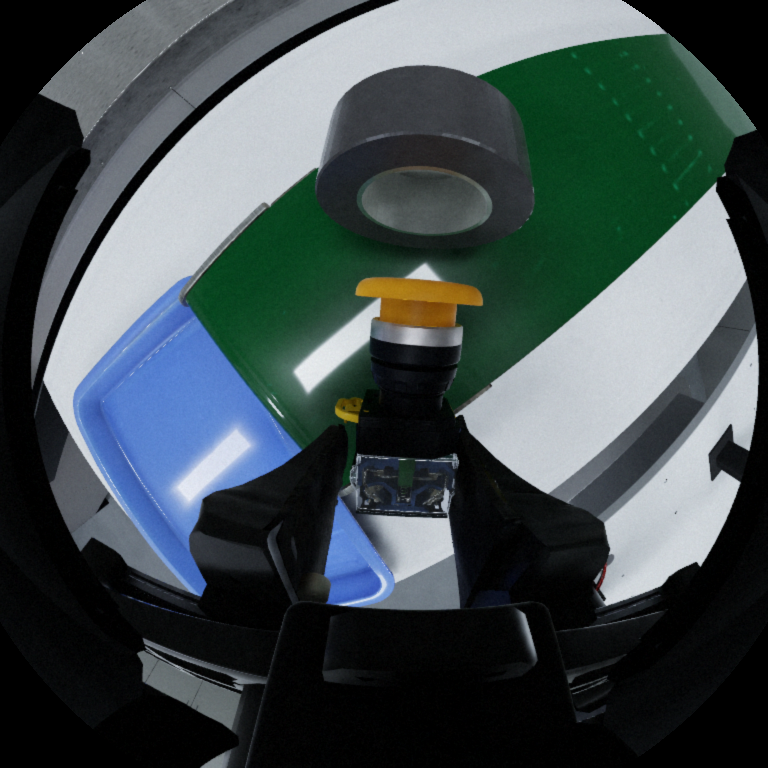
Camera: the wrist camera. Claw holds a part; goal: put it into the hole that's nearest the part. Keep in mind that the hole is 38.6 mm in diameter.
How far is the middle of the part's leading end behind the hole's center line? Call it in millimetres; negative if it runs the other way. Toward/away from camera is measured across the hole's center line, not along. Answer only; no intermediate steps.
3.6
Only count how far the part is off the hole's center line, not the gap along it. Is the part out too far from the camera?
Yes
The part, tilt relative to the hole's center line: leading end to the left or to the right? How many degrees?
0.0 degrees
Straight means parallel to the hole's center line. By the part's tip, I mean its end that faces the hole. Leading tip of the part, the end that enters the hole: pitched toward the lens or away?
Toward the lens
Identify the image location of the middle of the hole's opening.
(424, 206)
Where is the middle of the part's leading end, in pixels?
(420, 280)
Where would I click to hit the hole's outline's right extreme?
(485, 213)
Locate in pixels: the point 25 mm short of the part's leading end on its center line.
(414, 361)
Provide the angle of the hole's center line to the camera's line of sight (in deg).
58.2 degrees
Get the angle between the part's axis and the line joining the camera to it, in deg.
87.1 degrees
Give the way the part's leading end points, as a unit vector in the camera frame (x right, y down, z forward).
[0.06, -0.96, -0.29]
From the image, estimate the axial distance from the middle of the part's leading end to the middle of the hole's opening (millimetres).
23.8 mm
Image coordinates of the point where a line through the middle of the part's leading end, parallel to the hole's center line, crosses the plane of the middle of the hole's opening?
(424, 212)
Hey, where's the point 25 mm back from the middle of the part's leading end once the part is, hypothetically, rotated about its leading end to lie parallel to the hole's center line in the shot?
(414, 362)
